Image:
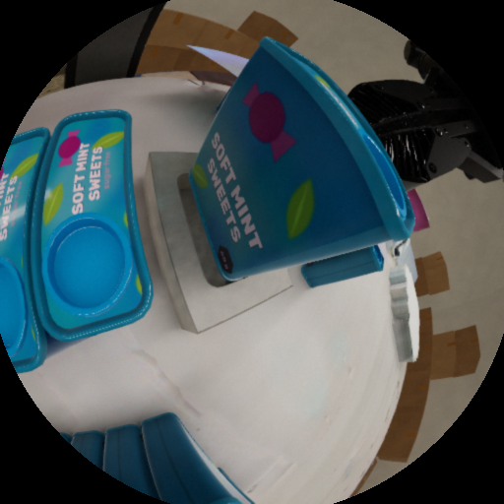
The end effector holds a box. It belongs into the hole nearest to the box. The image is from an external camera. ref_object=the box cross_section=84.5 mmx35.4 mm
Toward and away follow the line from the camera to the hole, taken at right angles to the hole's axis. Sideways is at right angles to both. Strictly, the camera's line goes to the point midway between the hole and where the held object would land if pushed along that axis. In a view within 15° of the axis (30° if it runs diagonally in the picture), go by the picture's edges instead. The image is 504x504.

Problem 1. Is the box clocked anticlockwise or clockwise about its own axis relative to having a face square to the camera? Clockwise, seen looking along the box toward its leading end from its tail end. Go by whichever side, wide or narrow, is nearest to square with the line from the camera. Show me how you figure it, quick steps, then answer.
Across its leading end, its midline runs from (208, 167) to (247, 275)
Square to the camera, that would run from (182, 176) to (268, 258)
So it's rolled about 30° clockwise
Answer: Clockwise
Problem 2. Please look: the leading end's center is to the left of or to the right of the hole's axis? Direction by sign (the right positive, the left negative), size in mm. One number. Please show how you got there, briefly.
Leading end at (225, 217), hole at (214, 222)
Gap along the axis ≈ 9.2 mm
Pushed straight in, it lands at (219, 222)
Its miss has a component of 4.8 px to the right
Scale that way ≈ 1.38 px/mm
Offset = 4.8 / 1.38 = 3.5 mm
Answer: +3.5
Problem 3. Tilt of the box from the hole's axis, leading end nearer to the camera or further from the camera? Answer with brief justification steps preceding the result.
If it were straight, the box would be seen about 40° from end-on
It's seen about 32° from end-on
Its tail end leans 40 - 32 = 8° nearer to the camera, so its leading end points further from the camera
Answer: Further
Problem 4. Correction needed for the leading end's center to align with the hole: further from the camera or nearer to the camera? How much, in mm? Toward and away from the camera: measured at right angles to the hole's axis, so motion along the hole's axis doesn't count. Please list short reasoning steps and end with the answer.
Leading end at (225, 217), hole at (214, 222)
Gap along the axis ≈ 9.2 mm
Pushed straight in, it lands at (219, 222)
Its miss has a component of 3.3 px further from the camera
Scale that way ≈ 1.12 px/mm
Offset = 3.3 / 1.12 = 2.9 mm
Answer: Nearer, 2.9 mm
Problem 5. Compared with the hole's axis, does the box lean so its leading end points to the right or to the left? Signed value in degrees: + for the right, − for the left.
+1
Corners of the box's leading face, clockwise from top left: (186, 169), (228, 166), (267, 267), (223, 285)
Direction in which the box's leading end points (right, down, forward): [-0.49, 0.22, 0.84]
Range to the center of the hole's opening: 13.1 cm
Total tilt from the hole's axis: 8°
